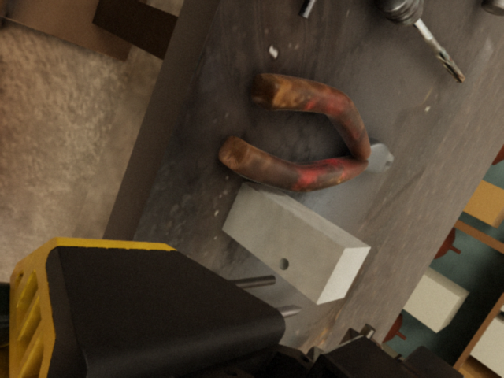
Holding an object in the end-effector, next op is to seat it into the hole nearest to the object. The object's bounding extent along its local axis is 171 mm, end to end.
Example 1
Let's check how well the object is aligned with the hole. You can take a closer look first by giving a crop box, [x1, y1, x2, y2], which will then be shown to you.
[200, 250, 300, 350]
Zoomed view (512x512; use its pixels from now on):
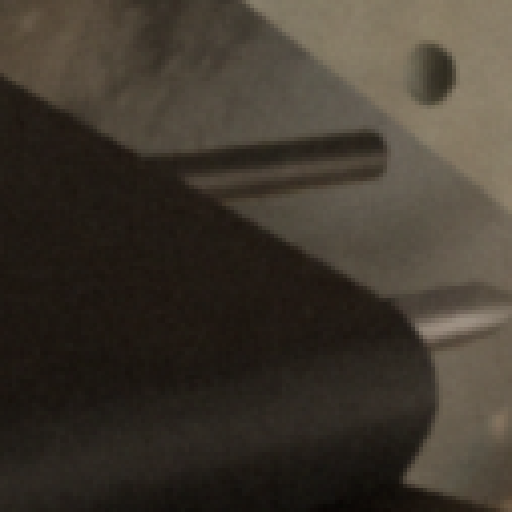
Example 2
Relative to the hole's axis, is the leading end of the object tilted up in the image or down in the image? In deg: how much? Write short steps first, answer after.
Leading end at (371, 155)
20 mm back along its center line: (241, 167)
If it were straight, that would be at (242, 173)
The difference has a component of 5.8 px up in the image
At about 11.51 px/mm, that's 5.8 / 11.51 = 0.5 mm
Its rear end leans asin(0.5 / 20) = 1° that way, so its leading end points down in the image
Final answer: down, 1°
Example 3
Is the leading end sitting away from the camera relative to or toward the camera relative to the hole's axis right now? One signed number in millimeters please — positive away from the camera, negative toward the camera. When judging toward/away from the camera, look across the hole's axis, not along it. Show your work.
Leading end at (371, 155), hole at (429, 74)
Gap along the axis ≈ 8.8 mm
Pushed straight in, it lands at (422, 148)
Its miss has a component of 15.9 px away from the camera
Scale that way ≈ 8.31 px/mm
Offset = 15.9 / 8.31 = 1.9 mm
Final answer: 1.9
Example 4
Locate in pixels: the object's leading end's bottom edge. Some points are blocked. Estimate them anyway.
(374, 181)
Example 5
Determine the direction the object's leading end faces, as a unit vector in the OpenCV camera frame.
[0.62, 0.12, 0.78]
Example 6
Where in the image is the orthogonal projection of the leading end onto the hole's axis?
(378, 78)
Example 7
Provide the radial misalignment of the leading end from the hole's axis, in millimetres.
7.4 mm
